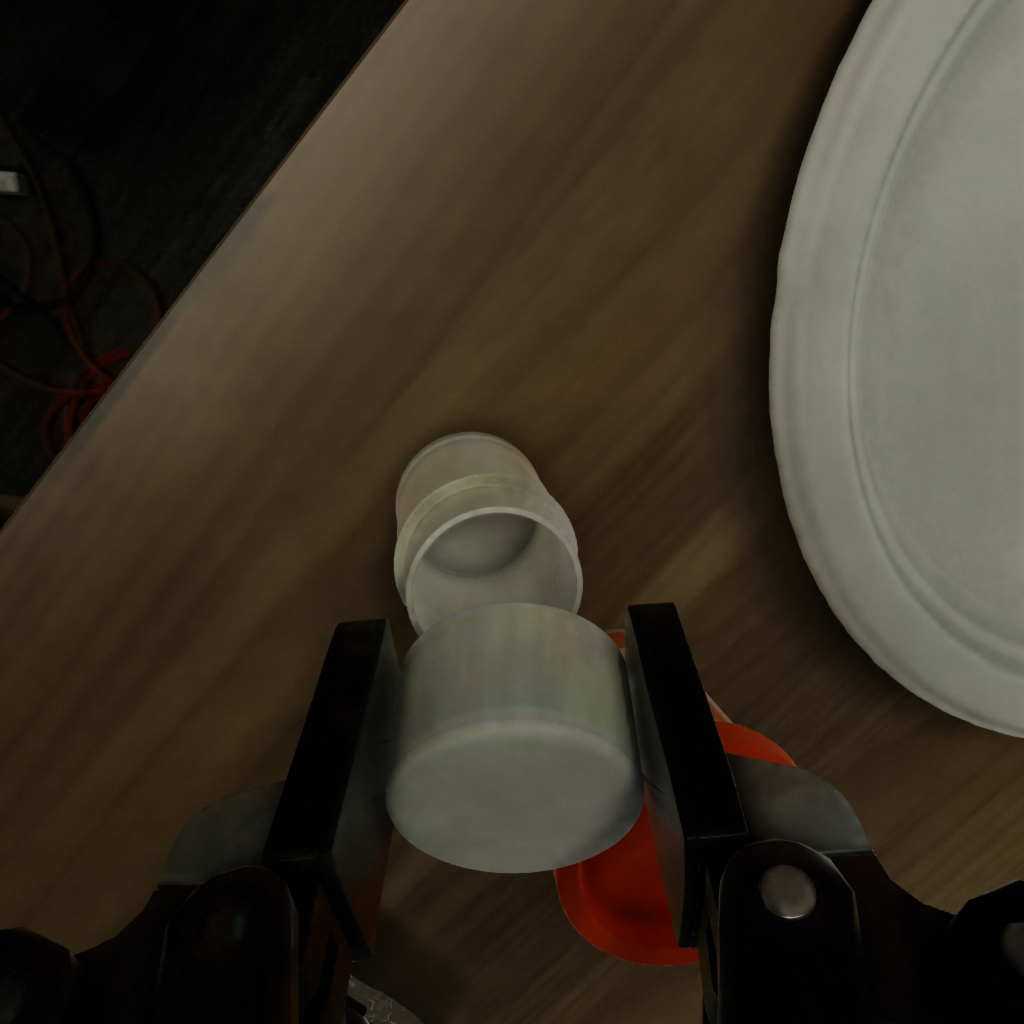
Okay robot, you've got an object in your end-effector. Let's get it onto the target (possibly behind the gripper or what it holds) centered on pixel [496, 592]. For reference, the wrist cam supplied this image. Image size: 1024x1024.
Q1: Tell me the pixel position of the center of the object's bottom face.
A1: (513,683)
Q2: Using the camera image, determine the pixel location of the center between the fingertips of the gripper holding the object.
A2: (512,652)
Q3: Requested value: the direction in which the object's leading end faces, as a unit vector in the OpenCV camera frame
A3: [-0.01, -0.61, 0.79]
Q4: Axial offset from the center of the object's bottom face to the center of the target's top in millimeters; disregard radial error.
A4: 19.0 mm
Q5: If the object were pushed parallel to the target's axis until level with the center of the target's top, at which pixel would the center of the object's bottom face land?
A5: (495,622)
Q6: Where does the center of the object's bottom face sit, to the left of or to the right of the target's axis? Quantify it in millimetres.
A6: Left, 1.6 mm
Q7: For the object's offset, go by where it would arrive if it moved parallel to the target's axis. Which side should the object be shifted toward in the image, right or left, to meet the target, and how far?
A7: Right, 1.6 mm
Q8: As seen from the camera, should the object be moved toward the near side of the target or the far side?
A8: near
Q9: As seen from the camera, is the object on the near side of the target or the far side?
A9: far
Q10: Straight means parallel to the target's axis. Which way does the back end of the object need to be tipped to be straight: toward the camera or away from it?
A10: The back end needs to be tipped toward the camera.
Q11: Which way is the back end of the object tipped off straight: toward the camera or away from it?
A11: The back end is tipped away from the camera.
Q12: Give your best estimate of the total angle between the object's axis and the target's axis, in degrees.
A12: 20°
